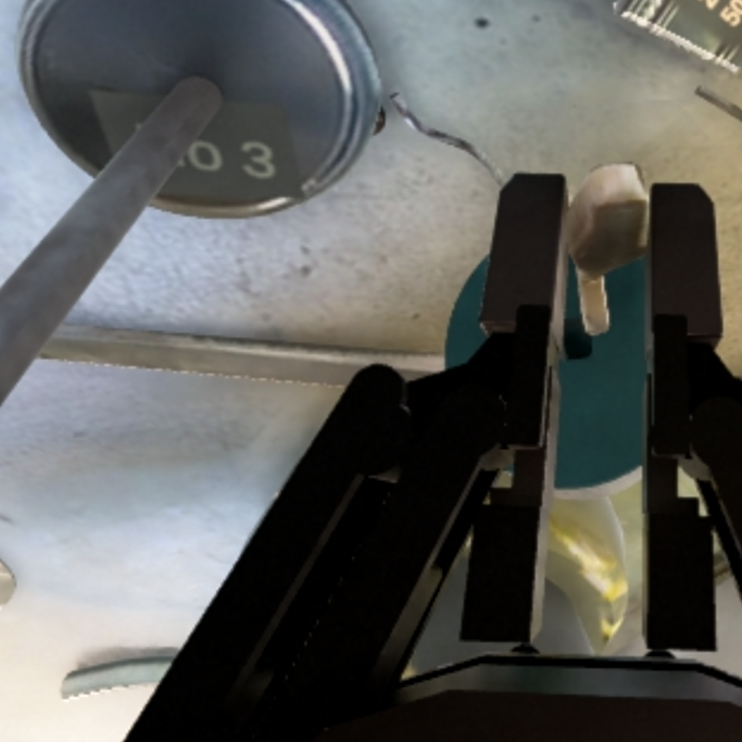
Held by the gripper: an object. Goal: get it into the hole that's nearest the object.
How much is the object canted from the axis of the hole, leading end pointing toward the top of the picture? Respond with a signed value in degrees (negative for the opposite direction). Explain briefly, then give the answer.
Leading end at (595, 320)
50 mm back along its center line: (585, 233)
If it were straight, that would be at (585, 229)
The difference has a component of 4.7 px toward the bottom of the picture
At about 6.96 px/mm, that's 4.7 / 6.96 = 0.7 mm
Its rear end leans asin(0.7 / 50) = 1° that way, so its leading end points toward the top of the picture
So: 1

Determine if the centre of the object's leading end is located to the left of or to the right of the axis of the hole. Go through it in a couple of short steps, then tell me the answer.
Leading end at (595, 320), hole at (573, 338)
Gap along the axis ≈ 3.8 mm
Pushed straight in, it lands at (596, 325)
Its miss has a component of 22.5 px to the right
Scale that way ≈ 5.0 px/mm
Offset = 22.5 / 5.0 = 4.5 mm
So: Right

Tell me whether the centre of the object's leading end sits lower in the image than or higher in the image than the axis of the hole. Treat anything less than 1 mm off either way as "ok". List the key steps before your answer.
Leading end at (595, 320), hole at (573, 338)
Gap along the axis ≈ 3.8 mm
Pushed straight in, it lands at (596, 325)
Its miss has a component of 13.4 px toward the top of the picture
Scale that way ≈ 5.25 px/mm
Offset = 13.4 / 5.25 = 2.6 mm
So: Higher

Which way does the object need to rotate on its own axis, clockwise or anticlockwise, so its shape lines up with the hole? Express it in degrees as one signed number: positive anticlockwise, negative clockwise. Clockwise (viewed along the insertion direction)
-6

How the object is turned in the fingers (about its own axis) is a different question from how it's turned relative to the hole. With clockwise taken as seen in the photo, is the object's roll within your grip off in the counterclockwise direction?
Yes

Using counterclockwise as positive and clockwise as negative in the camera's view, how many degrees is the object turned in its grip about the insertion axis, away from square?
+15°

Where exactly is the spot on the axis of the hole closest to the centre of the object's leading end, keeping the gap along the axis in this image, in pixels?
(572, 333)
